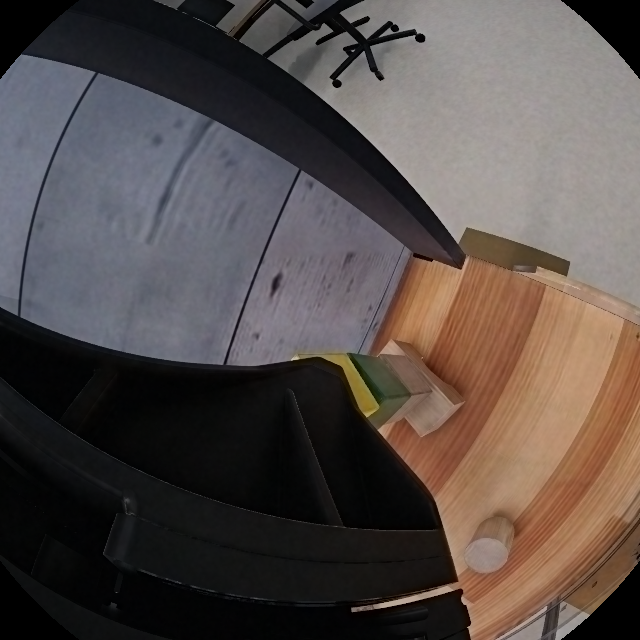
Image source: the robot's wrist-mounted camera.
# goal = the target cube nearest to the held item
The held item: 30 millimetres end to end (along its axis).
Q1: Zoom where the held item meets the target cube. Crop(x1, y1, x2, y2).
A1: crop(270, 340, 430, 500)
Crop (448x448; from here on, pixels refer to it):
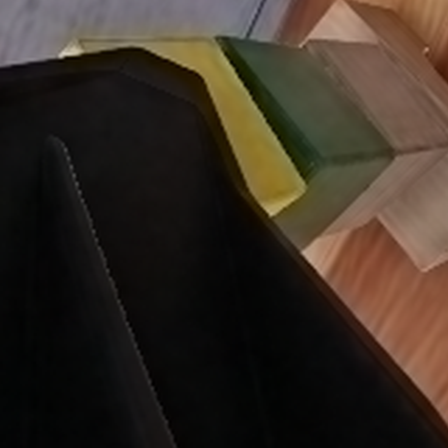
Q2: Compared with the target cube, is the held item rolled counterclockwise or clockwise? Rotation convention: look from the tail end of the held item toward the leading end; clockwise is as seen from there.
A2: clockwise
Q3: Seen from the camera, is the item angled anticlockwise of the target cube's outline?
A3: No
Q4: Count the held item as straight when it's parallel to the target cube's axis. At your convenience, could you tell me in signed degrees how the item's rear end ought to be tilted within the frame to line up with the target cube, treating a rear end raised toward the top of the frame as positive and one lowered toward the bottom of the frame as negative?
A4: +5.0°
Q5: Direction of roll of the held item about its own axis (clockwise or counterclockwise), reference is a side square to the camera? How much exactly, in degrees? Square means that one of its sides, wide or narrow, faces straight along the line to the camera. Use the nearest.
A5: counterclockwise, 23.3 degrees
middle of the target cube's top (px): (213, 154)
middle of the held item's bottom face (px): (202, 159)
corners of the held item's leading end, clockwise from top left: (112, 132), (213, 33), (310, 189), (190, 275)
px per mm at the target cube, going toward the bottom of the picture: 6.1
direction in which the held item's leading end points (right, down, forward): [0.68, 0.09, 0.73]
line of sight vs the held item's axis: 39.2 degrees
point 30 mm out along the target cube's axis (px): (74, 160)
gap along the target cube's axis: 2.9 mm
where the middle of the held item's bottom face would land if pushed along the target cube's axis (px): (213, 158)
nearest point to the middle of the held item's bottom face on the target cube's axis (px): (202, 155)
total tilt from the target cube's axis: 5.0 degrees
